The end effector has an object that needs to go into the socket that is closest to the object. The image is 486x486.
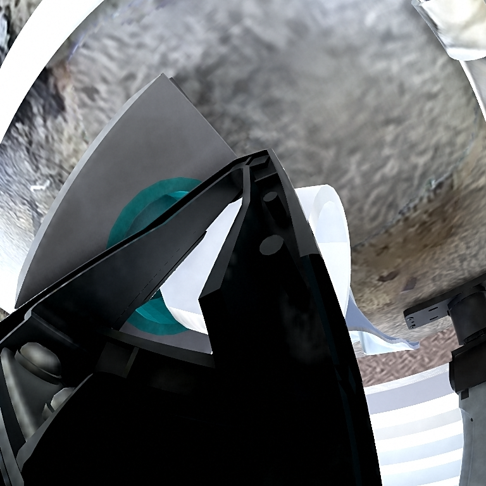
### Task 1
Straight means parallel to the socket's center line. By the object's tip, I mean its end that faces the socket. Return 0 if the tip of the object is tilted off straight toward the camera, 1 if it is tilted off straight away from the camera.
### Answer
0

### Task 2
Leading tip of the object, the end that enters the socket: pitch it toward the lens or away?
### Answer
Away

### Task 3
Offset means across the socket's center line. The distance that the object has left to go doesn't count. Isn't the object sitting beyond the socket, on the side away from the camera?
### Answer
Yes

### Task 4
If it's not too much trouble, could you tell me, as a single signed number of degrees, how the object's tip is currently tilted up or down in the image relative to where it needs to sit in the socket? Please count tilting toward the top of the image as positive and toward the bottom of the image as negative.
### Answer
-12°

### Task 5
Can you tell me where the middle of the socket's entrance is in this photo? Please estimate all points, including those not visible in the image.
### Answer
(183, 260)

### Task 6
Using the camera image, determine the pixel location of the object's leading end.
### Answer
(211, 268)

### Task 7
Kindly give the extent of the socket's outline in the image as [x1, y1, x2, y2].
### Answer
[118, 190, 231, 323]

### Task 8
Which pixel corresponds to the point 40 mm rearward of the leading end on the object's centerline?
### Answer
(327, 272)

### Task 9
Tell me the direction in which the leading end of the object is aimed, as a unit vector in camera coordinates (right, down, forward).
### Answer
[-0.81, 0.03, 0.59]

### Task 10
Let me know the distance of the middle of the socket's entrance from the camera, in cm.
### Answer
8.2 cm

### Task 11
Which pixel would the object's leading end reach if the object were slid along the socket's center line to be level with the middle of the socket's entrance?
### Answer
(201, 264)
